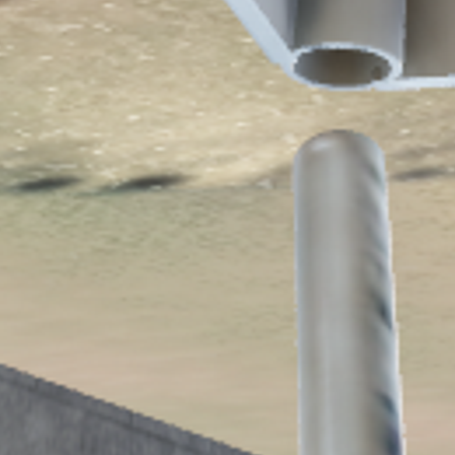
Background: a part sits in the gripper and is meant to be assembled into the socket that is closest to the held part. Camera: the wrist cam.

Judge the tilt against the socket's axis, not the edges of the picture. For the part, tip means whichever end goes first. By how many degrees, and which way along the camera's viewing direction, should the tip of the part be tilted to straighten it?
27° toward the camera
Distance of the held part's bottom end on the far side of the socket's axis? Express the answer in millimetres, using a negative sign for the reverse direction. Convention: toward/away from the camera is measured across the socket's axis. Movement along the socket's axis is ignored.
13
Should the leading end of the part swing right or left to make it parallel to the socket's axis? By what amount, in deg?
right, 4°
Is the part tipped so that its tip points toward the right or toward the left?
Its tip points toward the left.
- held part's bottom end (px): (338, 162)
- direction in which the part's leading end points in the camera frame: [0.00, -0.74, 0.68]
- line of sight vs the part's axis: 43°
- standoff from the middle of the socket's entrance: 10 mm
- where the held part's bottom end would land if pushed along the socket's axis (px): (341, 101)
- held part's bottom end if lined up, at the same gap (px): (338, 131)
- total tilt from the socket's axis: 27°
